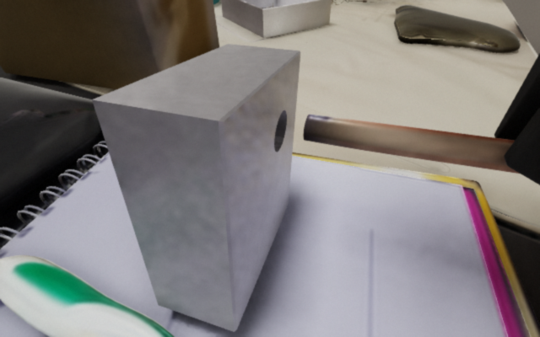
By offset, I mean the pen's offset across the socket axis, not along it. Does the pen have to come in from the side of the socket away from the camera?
Yes
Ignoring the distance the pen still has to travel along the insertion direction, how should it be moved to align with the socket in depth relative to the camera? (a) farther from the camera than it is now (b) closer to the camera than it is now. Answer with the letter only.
b
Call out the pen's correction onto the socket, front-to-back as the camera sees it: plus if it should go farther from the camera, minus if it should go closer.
-2.9 mm
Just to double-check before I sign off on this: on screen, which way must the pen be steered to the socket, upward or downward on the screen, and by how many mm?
Downward, 2.7 mm
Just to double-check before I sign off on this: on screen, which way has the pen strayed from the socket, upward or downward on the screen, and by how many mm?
Upward, 2.7 mm
